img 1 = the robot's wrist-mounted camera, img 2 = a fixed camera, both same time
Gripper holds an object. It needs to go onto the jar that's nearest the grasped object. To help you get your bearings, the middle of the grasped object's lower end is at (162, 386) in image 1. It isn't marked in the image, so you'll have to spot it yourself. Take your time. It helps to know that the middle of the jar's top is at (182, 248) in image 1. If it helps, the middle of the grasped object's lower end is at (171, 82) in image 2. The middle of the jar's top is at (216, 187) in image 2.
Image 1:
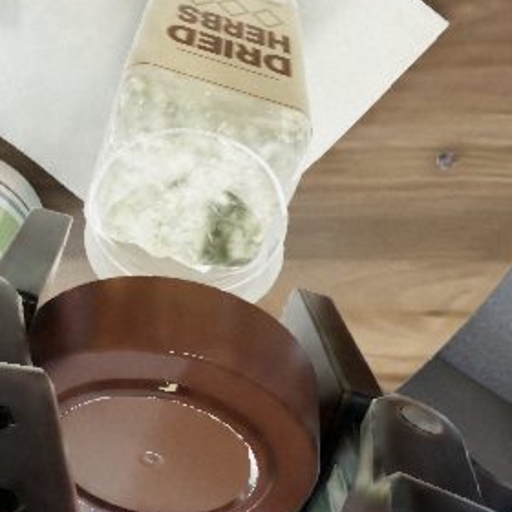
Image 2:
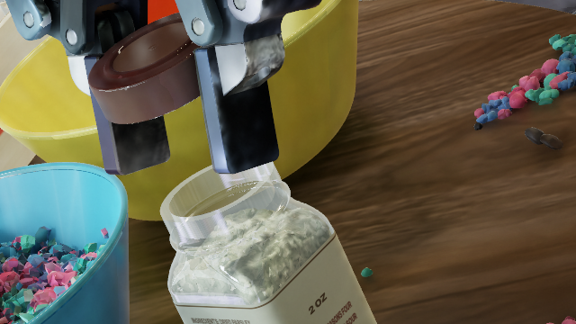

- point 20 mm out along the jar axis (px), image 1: (172, 322)
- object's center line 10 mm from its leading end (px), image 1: (153, 444)
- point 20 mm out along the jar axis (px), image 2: (189, 132)
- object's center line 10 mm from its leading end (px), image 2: (156, 54)
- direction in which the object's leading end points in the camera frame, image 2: [0.42, 0.81, 0.40]
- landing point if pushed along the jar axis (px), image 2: (220, 183)
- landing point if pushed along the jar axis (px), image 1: (183, 237)

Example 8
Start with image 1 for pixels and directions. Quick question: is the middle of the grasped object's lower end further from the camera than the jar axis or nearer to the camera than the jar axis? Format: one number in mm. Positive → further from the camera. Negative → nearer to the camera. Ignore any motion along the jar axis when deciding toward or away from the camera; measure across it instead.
-2.6

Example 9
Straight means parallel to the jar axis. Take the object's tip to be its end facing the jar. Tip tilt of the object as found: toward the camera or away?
As found, the tip is tilted 2° toward the camera.

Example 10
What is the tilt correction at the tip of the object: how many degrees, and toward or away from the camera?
2° away from the camera

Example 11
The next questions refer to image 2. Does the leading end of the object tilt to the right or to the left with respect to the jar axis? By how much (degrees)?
right, 2 degrees

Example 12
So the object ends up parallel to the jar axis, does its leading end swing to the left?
yes
